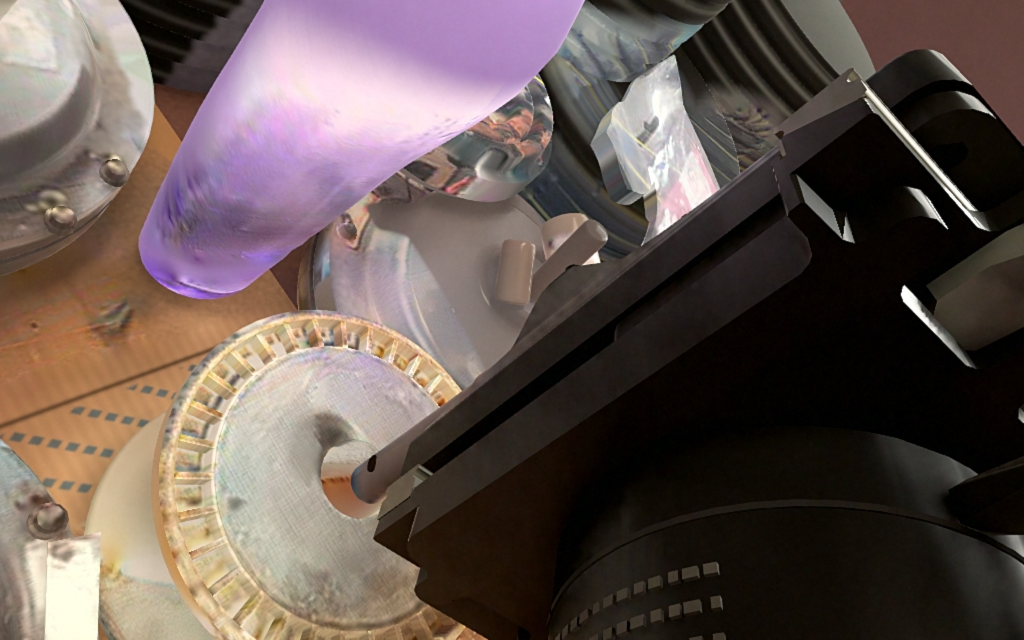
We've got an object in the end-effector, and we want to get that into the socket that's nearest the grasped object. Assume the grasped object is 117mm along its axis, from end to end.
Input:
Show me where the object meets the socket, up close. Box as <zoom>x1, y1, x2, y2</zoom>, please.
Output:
<zoom>280, 430, 430, 580</zoom>
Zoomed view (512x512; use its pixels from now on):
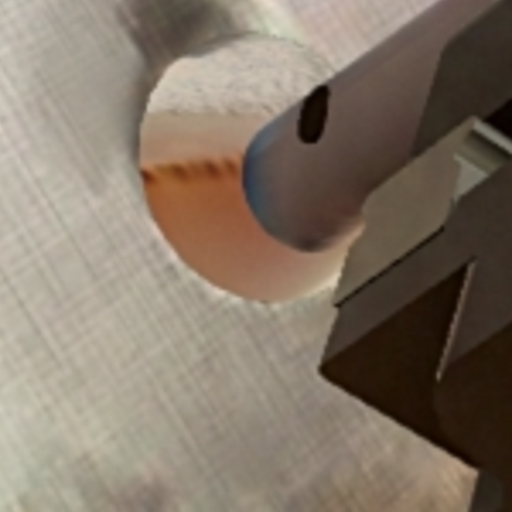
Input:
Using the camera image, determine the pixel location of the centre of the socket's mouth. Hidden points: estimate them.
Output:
(264, 164)
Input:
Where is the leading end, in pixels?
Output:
(303, 185)
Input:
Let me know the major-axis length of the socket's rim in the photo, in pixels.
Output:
277 px
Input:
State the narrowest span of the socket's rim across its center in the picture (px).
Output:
238 px
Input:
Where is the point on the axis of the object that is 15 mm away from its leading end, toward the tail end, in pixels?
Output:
(383, 130)
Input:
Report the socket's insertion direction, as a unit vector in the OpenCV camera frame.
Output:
[-0.64, 0.42, 0.65]
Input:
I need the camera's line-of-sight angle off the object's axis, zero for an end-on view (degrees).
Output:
36°
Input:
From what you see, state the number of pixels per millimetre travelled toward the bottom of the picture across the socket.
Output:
10.1
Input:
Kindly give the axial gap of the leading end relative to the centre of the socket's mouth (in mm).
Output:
3 mm
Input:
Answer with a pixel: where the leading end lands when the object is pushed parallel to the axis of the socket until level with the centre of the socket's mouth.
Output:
(286, 194)
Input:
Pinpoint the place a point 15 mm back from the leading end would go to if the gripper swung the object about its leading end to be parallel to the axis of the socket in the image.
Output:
(384, 141)
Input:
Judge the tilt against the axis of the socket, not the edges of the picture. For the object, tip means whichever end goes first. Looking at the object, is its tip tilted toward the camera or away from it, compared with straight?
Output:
toward
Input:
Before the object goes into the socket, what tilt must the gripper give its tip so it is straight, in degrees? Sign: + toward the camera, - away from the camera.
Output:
-2°
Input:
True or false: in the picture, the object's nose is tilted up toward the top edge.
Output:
False
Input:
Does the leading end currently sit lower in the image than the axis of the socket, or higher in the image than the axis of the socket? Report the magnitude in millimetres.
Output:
lower, 4 mm
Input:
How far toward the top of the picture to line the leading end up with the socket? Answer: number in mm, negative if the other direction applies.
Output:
4
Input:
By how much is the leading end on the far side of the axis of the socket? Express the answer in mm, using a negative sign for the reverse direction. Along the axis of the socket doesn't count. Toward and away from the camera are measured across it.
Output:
1
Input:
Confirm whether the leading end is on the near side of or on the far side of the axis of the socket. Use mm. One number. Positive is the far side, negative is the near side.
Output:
1
